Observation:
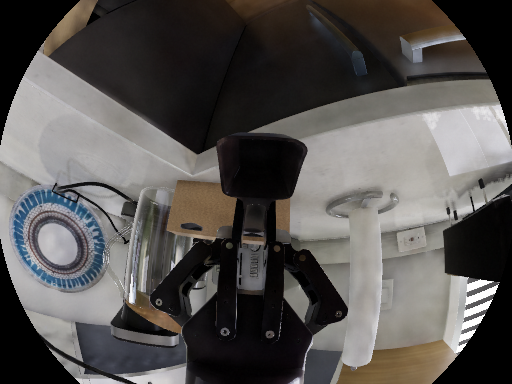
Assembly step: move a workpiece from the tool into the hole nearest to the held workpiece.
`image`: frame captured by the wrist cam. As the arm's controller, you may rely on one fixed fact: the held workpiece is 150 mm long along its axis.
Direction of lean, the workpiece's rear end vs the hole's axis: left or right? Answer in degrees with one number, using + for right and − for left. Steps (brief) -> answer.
Leading end at (252, 231)
50 mm back along its center line: (253, 216)
If it were straight, that would be at (253, 222)
The difference has a component of 0.2 px right
At about 1.1 px/mm, that's 0.2 / 1.1 = 0.2 mm
Its rear end leans asin(0.2 / 50) = 0° that way
Final answer: 0

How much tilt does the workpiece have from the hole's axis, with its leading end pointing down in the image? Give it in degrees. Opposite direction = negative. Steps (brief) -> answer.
Leading end at (252, 231)
50 mm back along its center line: (253, 216)
If it were straight, that would be at (253, 222)
The difference has a component of 6.9 px up in the image
At about 1.06 px/mm, that's 6.9 / 1.06 = 6.5 mm
Its rear end leans asin(6.5 / 50) = 7° that way, so its leading end points down in the image
Final answer: 7

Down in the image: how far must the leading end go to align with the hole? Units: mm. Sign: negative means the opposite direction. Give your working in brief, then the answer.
Leading end at (252, 231), hole at (252, 232)
Gap along the axis ≈ 5.5 mm
Pushed straight in, it lands at (252, 232)
Its miss has a component of 0.2 px up in the image
Scale that way ≈ 0.81 px/mm
Offset = 0.2 / 0.81 = 0.2 mm
Final answer: 0.2

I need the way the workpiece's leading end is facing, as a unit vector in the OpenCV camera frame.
[-0.04, 0.50, 0.87]

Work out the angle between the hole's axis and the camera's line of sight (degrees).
9
